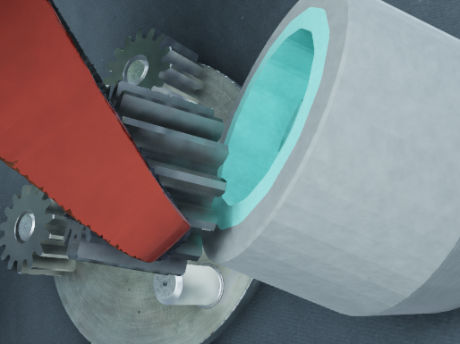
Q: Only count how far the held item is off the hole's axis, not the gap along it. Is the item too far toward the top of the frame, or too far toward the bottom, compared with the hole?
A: Too far toward the bottom
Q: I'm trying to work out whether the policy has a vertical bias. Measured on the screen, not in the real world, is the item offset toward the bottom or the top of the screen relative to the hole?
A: Bottom
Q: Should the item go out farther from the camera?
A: No
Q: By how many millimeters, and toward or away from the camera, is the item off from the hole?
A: 3 mm away from the camera.
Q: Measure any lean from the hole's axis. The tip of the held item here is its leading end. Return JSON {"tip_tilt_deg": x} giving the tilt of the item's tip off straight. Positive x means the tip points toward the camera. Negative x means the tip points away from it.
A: {"tip_tilt_deg": -12.5}
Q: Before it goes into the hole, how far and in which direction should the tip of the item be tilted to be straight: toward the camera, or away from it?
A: 12.5° toward the camera
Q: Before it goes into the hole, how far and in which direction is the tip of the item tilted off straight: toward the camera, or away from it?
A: 12.5° away from the camera
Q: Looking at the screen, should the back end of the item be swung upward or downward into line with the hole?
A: upward
